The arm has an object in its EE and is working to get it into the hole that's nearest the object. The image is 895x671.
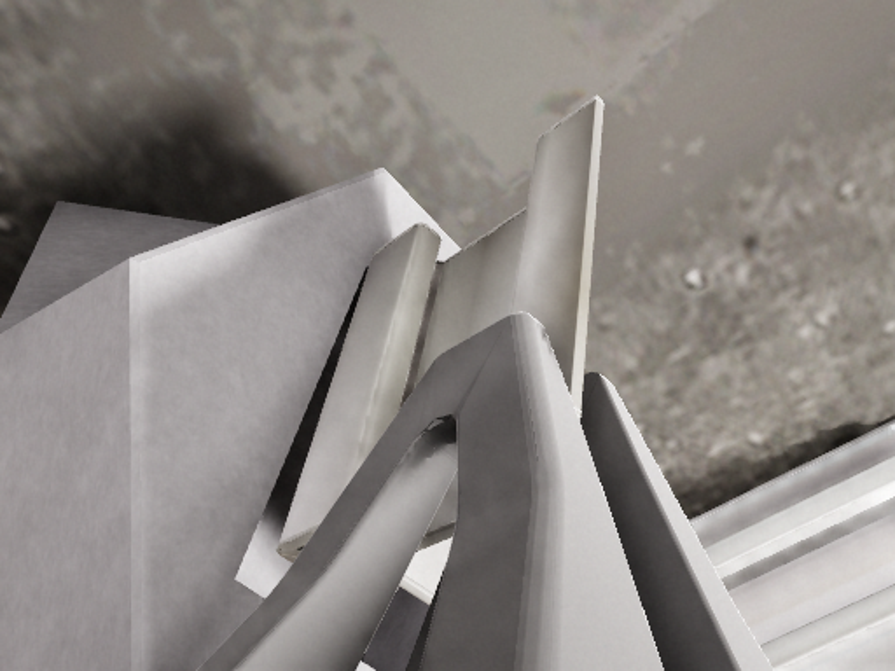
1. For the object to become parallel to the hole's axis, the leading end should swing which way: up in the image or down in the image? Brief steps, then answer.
Leading end at x=441, y=467
30 mm back along its center line: x=591, y=395
If it were straight, that would be at x=601, y=428
The difference has a component of 34.5 px up in the image
At about 7.24 px/mm, that's 34.5 / 7.24 = 4.8 mm
Its tail end leans asin(4.8 / 30) = 9° that way, so its leading end points down in the image
Answer: Up

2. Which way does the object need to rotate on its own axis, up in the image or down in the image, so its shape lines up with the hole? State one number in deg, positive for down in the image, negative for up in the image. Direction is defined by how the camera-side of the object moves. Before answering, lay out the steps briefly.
Across its leading end, its midline runs from x=326, y=382 to x=540, y=540
Matched to the hole, that would run from x=326, y=382 to x=540, y=540
So it's rolled about 0°
Answer: 0
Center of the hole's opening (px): x=414, y=488
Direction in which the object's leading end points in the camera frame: [-0.70, 0.41, 0.58]
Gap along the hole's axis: 6.4 mm
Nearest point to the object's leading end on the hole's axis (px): x=443, y=482
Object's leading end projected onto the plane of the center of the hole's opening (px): x=411, y=474
